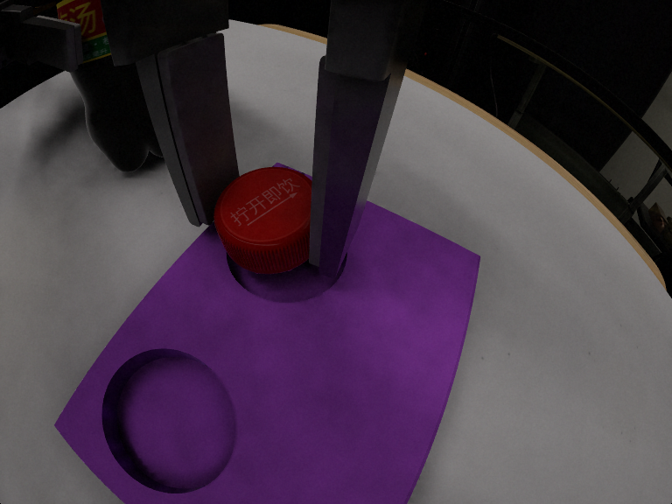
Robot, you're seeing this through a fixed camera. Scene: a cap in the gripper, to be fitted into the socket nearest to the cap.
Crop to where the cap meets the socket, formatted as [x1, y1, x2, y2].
[160, 60, 410, 310]
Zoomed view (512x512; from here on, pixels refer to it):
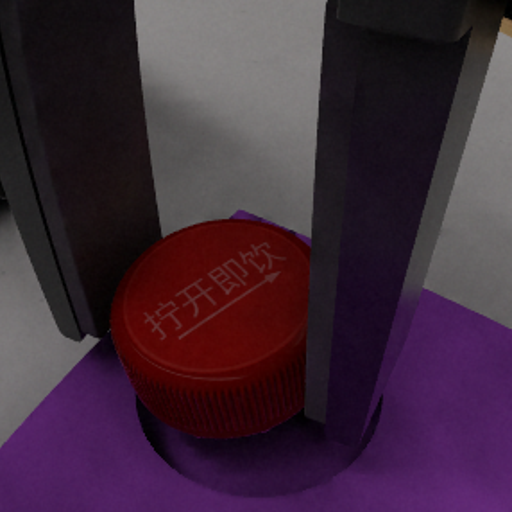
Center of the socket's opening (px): (259, 383)
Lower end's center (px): (229, 347)
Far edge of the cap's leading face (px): (230, 270)
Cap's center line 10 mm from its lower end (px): (220, 302)
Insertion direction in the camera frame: [-0.15, 0.58, 0.80]
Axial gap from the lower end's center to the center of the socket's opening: 2 mm
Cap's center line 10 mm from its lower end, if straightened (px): (228, 297)
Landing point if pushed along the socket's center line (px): (230, 356)

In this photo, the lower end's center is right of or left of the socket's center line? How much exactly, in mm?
Left, 4 mm

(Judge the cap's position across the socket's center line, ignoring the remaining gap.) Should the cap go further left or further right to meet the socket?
right

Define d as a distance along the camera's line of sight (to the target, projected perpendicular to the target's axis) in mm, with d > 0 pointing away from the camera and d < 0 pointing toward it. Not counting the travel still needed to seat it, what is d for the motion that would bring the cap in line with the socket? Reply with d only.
-5

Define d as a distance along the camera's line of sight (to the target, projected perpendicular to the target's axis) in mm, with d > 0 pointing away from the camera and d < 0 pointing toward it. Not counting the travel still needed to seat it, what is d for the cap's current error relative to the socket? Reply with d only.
5

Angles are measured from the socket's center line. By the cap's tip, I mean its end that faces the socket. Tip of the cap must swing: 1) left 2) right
1

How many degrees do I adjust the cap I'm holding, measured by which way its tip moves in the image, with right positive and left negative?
-6°

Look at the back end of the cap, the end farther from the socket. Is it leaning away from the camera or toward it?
Toward it

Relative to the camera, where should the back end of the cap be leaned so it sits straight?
Away from the camera
